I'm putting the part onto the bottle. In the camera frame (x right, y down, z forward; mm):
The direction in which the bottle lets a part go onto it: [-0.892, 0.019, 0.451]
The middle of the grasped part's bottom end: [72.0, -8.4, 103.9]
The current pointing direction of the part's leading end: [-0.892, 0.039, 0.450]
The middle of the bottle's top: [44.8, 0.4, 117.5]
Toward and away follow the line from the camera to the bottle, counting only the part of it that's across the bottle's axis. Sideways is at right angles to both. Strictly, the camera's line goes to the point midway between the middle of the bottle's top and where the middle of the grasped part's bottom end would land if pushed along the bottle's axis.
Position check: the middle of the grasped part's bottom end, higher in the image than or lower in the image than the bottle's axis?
higher
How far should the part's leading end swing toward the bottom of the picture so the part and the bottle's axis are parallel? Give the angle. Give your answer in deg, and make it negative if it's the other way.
-1
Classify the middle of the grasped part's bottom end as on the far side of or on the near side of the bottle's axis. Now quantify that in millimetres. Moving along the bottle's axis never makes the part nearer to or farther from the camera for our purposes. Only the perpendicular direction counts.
0.4 mm to the far side
